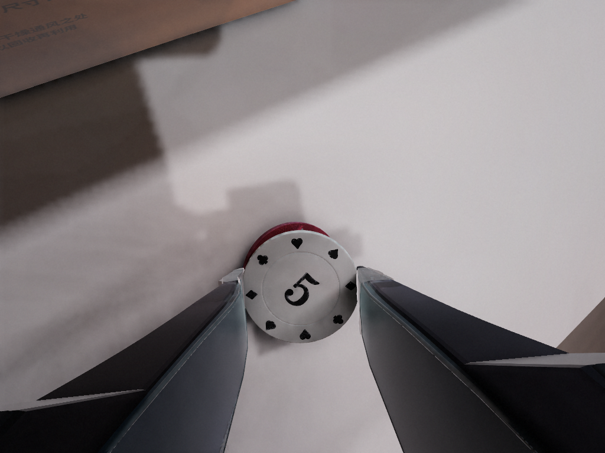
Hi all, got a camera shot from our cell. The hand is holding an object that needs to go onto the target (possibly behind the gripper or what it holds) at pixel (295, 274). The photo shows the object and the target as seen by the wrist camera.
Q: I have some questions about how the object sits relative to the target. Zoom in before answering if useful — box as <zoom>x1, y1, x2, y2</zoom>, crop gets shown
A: <zoom>180, 170, 400, 390</zoom>
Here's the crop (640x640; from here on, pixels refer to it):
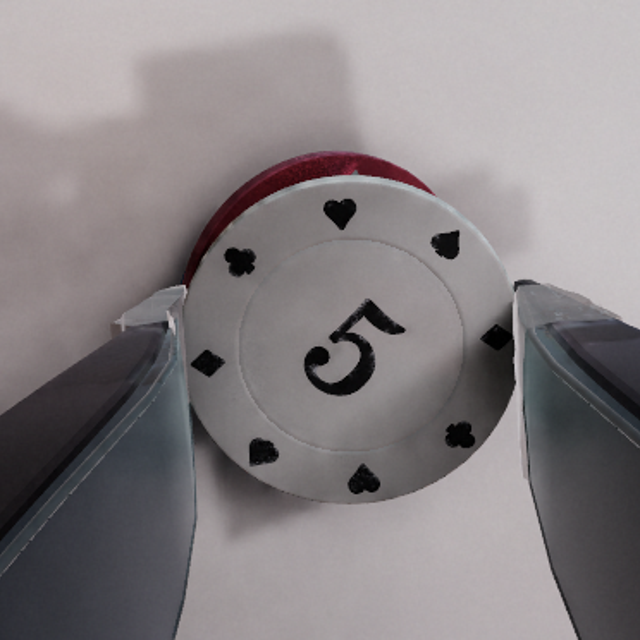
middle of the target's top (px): (335, 305)
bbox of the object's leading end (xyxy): [183, 174, 517, 491]
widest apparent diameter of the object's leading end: 336 px
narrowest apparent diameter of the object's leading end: 315 px
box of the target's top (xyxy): [183, 152, 467, 451]
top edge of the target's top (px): (335, 152)
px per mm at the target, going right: 7.3
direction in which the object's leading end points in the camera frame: [-0.02, -0.18, 0.98]
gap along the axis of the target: 9.8 mm
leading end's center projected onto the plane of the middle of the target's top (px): (318, 313)

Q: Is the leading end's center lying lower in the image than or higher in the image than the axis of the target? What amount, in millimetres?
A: 0.8 mm lower

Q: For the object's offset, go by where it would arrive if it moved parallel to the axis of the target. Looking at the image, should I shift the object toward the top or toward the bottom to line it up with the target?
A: Shift it toward the top of the image.

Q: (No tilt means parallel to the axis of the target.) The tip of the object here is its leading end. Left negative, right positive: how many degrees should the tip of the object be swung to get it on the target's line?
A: -23.5°

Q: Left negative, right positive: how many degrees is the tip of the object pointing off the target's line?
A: 23.5°
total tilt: 23.5°
